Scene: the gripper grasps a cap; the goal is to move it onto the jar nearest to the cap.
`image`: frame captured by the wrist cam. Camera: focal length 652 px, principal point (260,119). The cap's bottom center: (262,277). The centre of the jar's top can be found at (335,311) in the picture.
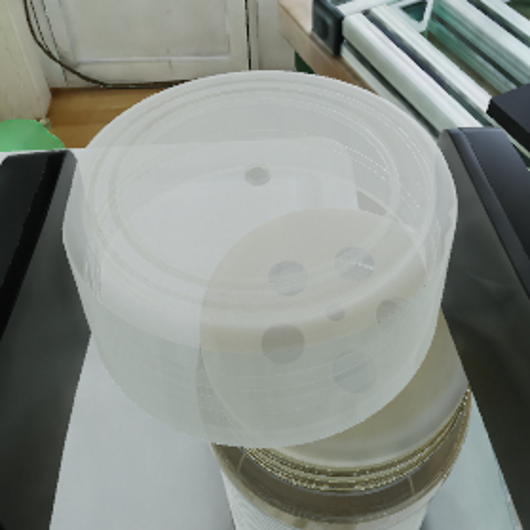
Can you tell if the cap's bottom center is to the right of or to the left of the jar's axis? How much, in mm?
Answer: 9.8 mm left
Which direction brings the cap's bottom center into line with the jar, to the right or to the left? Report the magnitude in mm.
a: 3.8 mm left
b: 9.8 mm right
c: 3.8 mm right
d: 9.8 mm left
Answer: b
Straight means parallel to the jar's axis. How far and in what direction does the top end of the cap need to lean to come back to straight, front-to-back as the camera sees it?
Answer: 6.5° toward the camera
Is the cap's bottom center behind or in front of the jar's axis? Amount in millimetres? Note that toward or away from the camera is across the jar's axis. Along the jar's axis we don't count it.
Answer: 2.5 mm in front
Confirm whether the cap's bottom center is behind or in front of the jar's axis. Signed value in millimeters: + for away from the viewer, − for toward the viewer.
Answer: -2.5
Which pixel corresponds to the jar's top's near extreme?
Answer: (342,458)
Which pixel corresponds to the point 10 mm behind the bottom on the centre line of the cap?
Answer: (260,222)
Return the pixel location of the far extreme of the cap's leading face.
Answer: (268,165)
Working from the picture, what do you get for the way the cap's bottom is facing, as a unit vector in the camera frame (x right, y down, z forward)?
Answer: [0.03, 0.80, 0.60]
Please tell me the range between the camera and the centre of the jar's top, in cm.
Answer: 9.8 cm
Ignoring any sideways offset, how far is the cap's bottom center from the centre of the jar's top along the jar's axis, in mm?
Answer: 12.6 mm
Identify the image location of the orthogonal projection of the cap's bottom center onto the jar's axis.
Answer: (338,261)
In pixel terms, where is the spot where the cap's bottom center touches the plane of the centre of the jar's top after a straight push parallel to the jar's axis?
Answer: (266,327)
